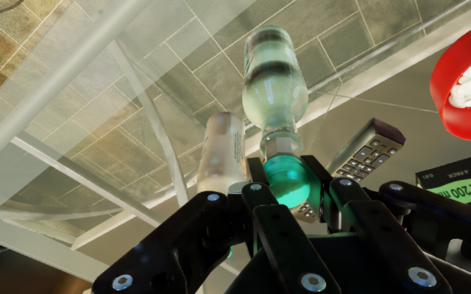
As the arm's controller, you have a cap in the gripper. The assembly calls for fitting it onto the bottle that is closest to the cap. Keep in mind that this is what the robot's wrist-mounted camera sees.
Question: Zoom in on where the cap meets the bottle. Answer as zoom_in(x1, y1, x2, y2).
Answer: zoom_in(230, 130, 330, 230)
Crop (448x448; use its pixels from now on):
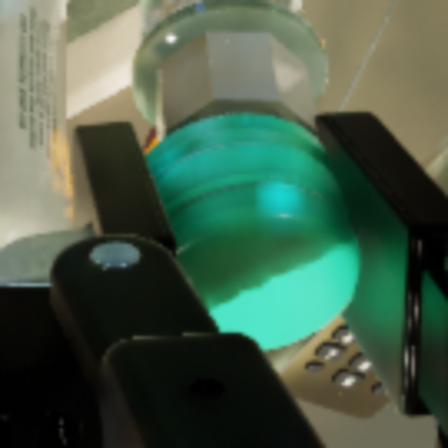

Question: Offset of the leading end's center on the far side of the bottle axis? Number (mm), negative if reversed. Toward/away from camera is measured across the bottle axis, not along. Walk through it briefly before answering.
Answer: Leading end at (228, 187), bottle at (239, 155)
Gap along the axis ≈ 5.1 mm
Pushed straight on, it lands at (225, 158)
Its miss has a component of 1.5 px away from the camera
Scale that way ≈ 5.46 px/mm
Offset = 1.5 / 5.46 = 0.3 mm
Answer: 0.3

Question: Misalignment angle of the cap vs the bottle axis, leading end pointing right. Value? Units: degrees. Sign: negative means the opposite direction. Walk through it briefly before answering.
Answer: Leading end at (228, 187)
10 mm back along its center line: (243, 247)
If it were straight, that would be at (236, 248)
The difference has a component of 7.6 px right
At about 8.52 px/mm, that's 7.6 / 8.52 = 0.9 mm
Its back end leans asin(0.9 / 10) = 5° that way, so its leading end points left
Answer: -5
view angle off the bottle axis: 46°
